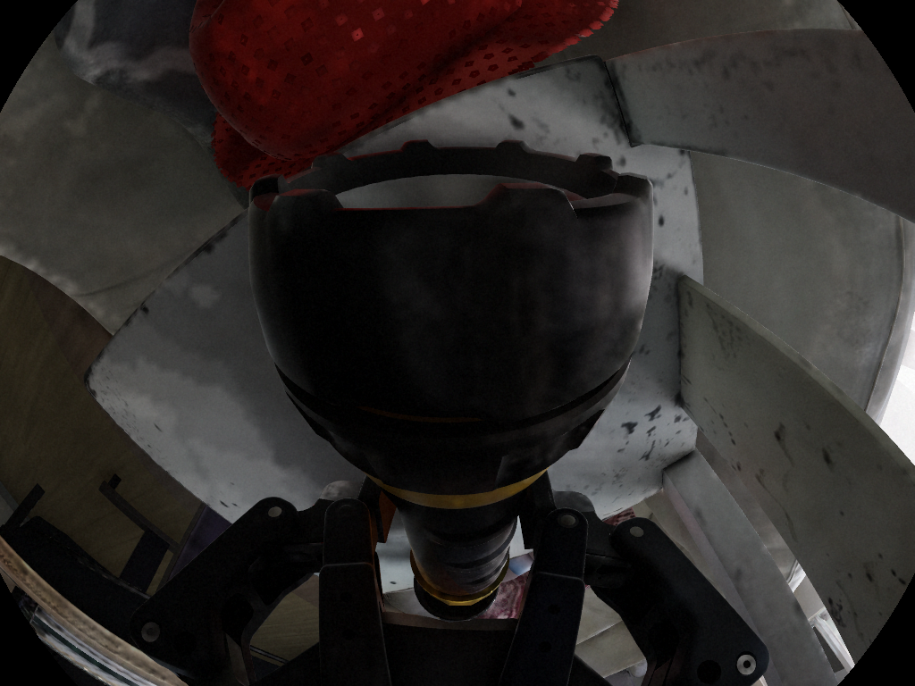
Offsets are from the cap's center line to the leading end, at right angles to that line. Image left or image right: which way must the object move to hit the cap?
Image left
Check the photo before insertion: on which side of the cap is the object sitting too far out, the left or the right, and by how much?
The right, 2.5 mm
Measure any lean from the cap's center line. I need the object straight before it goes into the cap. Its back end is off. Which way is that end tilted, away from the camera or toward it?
Toward the camera.
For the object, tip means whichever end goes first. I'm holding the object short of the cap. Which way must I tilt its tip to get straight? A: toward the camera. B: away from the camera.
A
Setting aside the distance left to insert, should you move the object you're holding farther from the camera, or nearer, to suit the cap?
Nearer
